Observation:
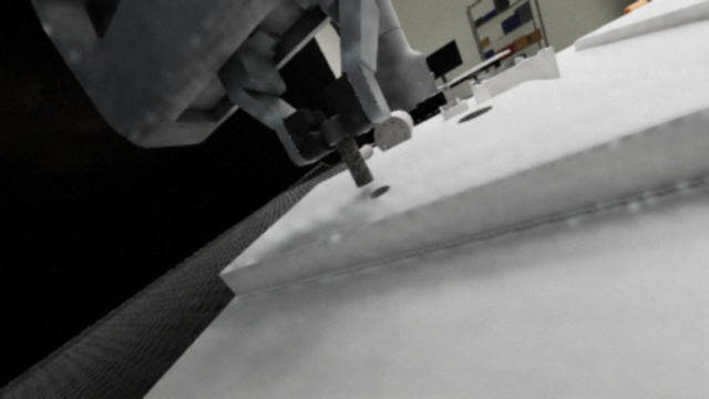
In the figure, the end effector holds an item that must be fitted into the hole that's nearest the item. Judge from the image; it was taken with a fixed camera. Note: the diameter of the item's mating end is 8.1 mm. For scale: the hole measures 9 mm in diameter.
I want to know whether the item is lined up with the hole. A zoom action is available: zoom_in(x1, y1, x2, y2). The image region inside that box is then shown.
zoom_in(320, 90, 440, 210)
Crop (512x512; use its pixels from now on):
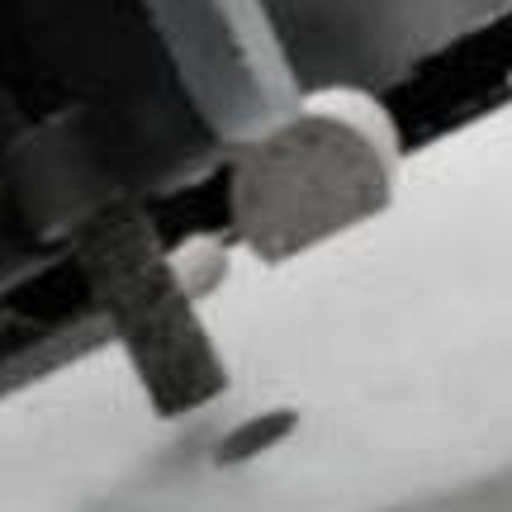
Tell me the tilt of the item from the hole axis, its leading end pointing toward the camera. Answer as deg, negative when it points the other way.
9
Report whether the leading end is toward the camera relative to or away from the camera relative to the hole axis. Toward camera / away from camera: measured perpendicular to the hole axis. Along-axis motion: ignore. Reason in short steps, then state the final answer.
Leading end at (196, 402), hole at (249, 437)
Gap along the axis ≈ 2.4 mm
Pushed straight in, it lands at (207, 422)
Its miss has a component of 32.7 px away from the camera
Scale that way ≈ 2.96 px/mm
Offset = 32.7 / 2.96 = 11.0 mm
Answer: away
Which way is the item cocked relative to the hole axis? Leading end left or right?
left
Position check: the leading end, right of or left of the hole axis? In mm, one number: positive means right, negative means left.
-2.7
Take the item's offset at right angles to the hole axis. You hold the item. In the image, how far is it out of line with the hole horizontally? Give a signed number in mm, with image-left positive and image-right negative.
+2.7 mm
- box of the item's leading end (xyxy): [158, 382, 233, 421]
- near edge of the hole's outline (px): (257, 451)
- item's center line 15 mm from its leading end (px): (125, 261)
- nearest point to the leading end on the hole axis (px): (236, 414)
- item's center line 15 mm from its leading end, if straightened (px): (119, 264)
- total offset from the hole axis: 11.4 mm
